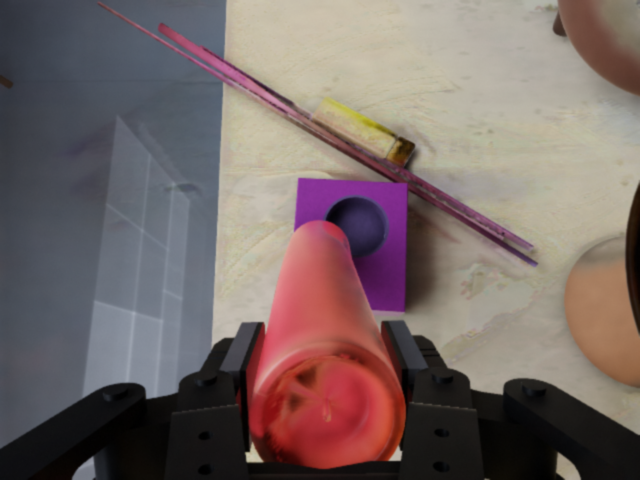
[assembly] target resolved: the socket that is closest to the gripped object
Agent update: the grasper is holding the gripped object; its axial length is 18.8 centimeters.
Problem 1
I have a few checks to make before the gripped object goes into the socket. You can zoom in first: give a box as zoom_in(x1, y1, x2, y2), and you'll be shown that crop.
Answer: zoom_in(200, 50, 550, 400)
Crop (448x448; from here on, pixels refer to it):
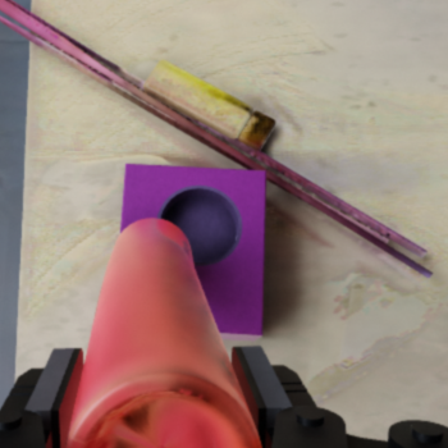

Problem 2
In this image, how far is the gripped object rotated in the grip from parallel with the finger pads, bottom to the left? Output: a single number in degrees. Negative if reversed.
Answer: 1

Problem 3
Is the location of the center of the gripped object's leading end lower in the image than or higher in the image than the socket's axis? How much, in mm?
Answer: Lower, 17.2 mm

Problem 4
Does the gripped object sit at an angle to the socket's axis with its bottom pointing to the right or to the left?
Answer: Left

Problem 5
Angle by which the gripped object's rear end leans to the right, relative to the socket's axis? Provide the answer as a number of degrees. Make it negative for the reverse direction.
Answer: 2

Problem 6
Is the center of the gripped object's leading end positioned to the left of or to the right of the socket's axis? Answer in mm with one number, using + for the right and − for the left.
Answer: -22.9

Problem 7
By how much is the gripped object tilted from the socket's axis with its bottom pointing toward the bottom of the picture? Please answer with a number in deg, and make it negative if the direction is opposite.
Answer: -24

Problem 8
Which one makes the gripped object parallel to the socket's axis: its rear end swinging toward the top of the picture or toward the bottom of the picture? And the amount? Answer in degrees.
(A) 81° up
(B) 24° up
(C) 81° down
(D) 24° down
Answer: B

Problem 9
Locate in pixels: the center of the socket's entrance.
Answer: (199, 225)

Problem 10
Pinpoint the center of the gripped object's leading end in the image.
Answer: (152, 255)

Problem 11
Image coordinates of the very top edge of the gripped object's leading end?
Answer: (152, 216)

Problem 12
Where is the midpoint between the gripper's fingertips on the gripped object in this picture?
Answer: (158, 393)

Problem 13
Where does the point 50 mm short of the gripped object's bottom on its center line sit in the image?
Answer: (154, 280)

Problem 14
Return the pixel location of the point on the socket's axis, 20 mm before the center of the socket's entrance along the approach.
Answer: (201, 213)

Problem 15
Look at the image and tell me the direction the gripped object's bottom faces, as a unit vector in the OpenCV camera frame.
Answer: [-0.02, -0.18, 0.98]

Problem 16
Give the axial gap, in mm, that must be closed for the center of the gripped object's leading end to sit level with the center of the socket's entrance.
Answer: 8.5 mm

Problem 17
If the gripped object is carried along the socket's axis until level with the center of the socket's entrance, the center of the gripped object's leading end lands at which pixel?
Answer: (153, 259)

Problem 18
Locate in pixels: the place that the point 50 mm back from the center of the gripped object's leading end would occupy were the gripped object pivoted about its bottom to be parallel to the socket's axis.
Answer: (148, 228)

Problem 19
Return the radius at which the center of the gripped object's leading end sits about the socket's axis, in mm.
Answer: 28.7 mm
